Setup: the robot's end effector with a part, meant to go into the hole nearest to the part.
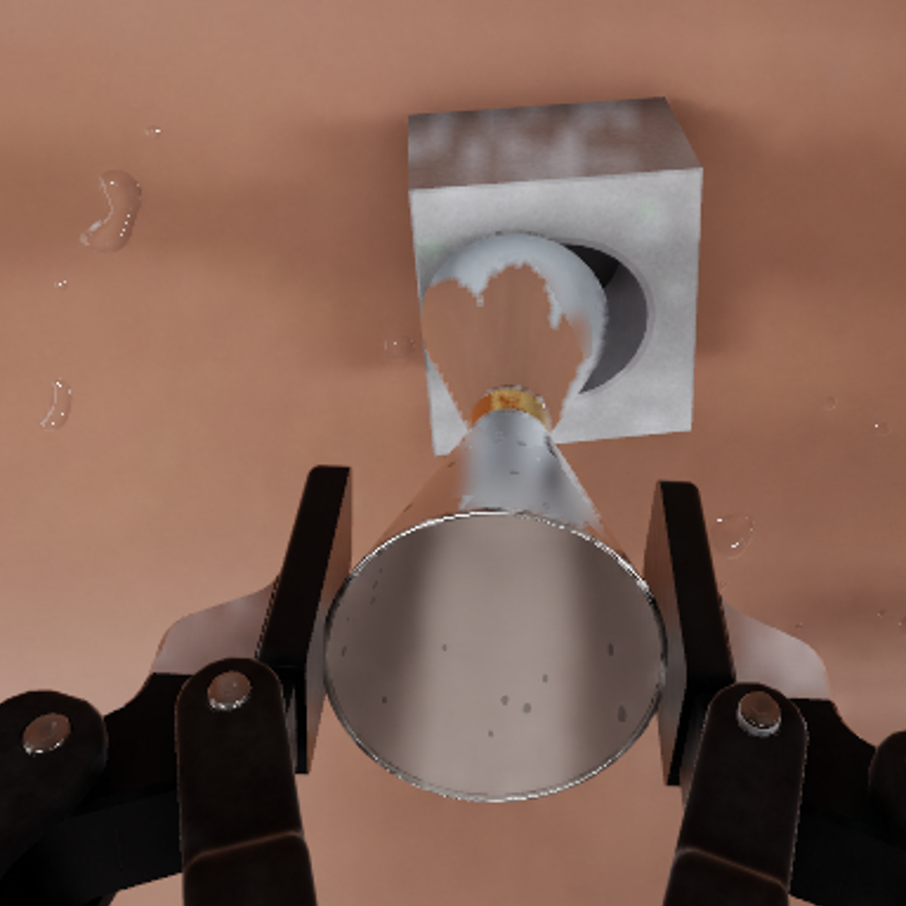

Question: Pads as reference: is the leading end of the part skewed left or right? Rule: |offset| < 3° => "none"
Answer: none
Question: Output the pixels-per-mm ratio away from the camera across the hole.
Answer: 3.4
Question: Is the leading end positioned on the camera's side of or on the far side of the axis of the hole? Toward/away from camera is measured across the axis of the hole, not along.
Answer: Camera's side
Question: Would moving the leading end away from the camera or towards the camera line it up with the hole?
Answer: Away
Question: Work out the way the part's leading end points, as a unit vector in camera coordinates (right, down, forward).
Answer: [-0.01, -0.28, 0.96]
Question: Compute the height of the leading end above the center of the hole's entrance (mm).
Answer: 6 mm
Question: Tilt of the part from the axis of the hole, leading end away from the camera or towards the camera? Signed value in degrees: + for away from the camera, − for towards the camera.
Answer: 12.1
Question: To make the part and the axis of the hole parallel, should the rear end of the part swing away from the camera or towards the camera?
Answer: Away
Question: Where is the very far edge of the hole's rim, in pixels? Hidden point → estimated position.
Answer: [568, 396]
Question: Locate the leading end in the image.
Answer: [515, 322]
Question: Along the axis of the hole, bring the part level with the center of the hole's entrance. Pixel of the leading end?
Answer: [513, 308]
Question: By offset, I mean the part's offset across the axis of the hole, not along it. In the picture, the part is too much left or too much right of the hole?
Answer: Too much left
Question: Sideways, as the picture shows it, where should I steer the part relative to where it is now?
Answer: Further right
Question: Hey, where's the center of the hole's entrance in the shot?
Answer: [556, 324]
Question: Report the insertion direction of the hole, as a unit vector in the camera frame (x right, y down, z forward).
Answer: [-0.12, -0.46, 0.88]
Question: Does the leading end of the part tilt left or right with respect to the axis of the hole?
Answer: Right
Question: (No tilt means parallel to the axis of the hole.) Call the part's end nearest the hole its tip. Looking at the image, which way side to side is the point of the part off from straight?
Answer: Right
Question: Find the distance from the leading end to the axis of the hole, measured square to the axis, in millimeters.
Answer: 12 mm
